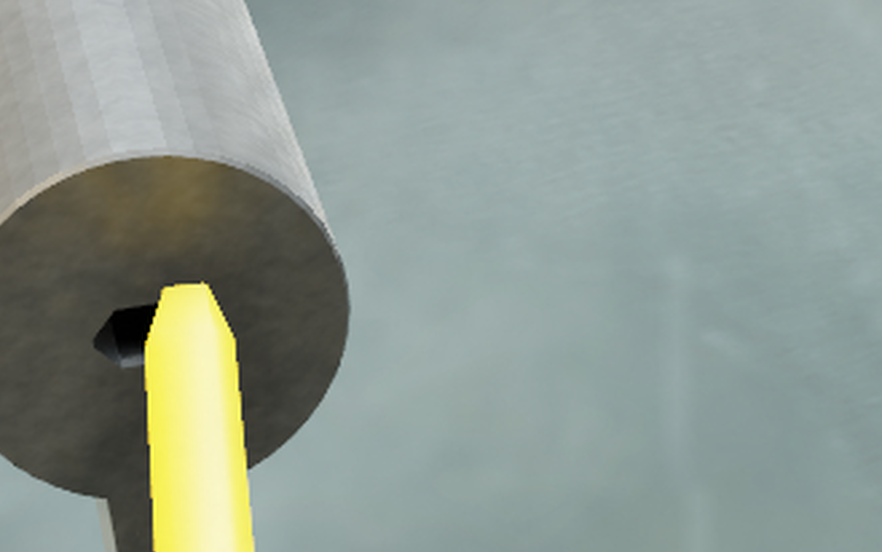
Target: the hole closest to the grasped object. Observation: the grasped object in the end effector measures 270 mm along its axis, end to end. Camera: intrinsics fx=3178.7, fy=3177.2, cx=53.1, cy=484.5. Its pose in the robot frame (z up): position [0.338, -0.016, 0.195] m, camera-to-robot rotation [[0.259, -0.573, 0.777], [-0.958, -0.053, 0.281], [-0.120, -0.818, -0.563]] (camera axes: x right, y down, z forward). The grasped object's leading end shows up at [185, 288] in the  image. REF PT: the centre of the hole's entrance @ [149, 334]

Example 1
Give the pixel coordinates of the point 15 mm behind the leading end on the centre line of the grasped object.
[193, 399]
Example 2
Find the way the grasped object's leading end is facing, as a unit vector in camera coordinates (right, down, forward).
[0.00, -0.58, 0.81]
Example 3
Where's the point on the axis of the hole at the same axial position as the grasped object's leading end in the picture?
[157, 361]
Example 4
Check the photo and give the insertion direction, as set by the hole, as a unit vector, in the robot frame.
[0.93, 0.37, 0.00]
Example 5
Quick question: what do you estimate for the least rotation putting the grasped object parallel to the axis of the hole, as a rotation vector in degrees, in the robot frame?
[0, 1, 6]
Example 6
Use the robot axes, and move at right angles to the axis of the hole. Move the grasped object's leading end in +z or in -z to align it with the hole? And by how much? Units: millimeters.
6.1 mm -z
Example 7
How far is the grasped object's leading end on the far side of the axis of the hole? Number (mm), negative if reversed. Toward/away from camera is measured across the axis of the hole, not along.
-5.6
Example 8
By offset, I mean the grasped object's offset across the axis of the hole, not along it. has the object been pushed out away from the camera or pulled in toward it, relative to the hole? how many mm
pulled in toward the camera, 5.6 mm
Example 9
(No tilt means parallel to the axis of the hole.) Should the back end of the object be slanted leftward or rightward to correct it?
It should be slanted rightward.
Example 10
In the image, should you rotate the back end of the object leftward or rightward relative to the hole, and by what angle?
Rightward, 6°
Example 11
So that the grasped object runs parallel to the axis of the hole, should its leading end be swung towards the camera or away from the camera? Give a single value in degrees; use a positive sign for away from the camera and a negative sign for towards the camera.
0
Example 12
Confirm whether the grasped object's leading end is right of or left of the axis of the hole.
Right
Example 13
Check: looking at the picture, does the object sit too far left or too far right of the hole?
Too far right
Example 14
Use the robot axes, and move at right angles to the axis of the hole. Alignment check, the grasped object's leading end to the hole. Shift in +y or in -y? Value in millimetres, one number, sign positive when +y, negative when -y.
2.6
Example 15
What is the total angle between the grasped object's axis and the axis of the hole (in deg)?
6
